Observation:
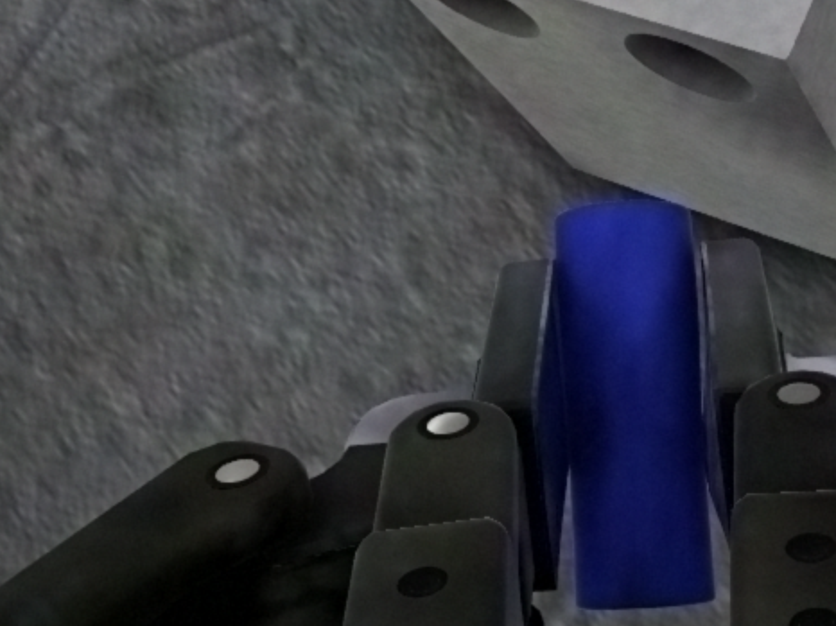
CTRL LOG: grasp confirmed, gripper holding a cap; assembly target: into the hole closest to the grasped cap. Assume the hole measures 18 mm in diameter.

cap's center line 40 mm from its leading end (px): (642, 556)
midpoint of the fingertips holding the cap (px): (629, 330)
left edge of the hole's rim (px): (623, 39)
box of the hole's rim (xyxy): [624, 33, 756, 102]
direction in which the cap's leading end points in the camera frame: [-0.06, -0.96, 0.27]
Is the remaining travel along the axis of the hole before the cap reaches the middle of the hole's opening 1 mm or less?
no
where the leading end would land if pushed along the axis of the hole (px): (686, 67)
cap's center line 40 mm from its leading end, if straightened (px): (481, 525)
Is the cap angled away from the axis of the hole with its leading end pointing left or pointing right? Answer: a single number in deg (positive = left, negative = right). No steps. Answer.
27
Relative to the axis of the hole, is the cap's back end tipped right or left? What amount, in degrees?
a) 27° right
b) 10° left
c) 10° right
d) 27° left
a
